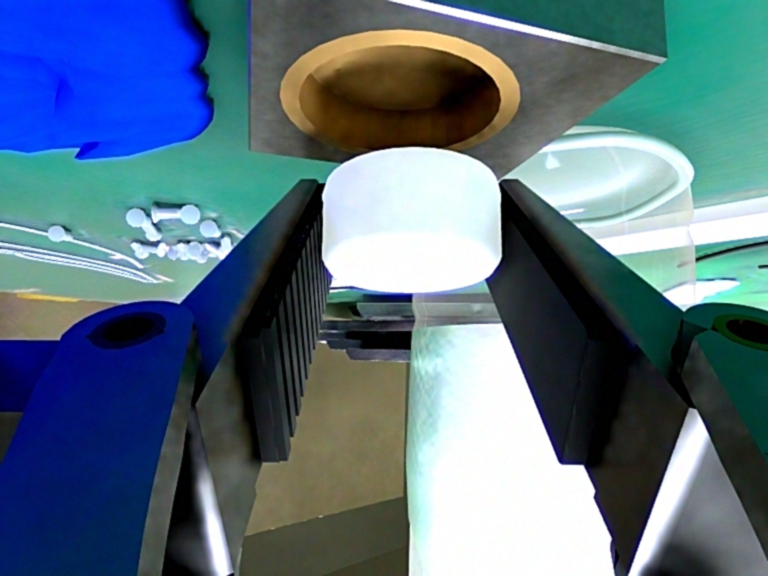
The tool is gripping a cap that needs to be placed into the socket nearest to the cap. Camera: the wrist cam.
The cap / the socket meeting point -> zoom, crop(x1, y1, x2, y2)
crop(210, 0, 580, 370)
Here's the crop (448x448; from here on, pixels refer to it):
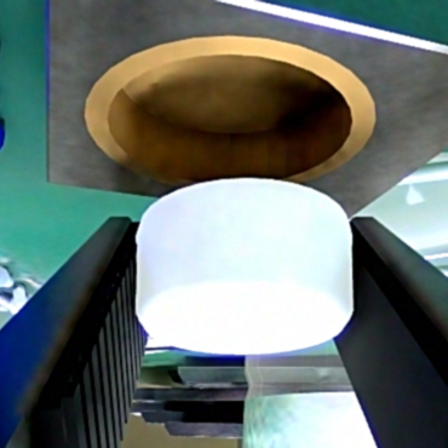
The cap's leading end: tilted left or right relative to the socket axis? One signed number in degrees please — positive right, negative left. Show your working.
Leading end at [242, 233]
10 mm back along its center line: [243, 288]
If it were straight, that would be at [241, 290]
The difference has a component of 1.4 px right
At about 6.0 px/mm, that's 1.4 / 6.0 = 0.2 mm
Its back end leans asin(0.2 / 10) = 1° that way, so its leading end points left
Answer: -1
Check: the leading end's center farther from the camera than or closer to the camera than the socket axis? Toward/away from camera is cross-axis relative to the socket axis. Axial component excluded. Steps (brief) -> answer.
Leading end at [242, 233], socket at [228, 132]
Gap along the axis ≈ 11.8 mm
Pushed straight in, it lands at [244, 168]
Its miss has a component of 35.6 px farther from the camera
Scale that way ≈ 2.99 px/mm
Offset = 35.6 / 2.99 = 11.9 mm
Answer: Farther
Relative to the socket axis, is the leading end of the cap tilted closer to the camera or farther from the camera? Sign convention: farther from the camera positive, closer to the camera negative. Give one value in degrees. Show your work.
If it were straight, the cap would be seen about 70° from end-on
It's seen about 64° from end-on
Its back end leans 70 - 64 = 6° closer to the camera, so its leading end points farther from the camera
Answer: 6
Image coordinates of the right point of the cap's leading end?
[348, 233]
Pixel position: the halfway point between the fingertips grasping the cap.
[239, 273]
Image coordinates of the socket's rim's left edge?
[109, 131]
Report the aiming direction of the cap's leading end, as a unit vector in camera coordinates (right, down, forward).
[0.01, -0.97, 0.26]
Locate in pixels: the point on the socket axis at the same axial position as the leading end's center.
[227, 205]
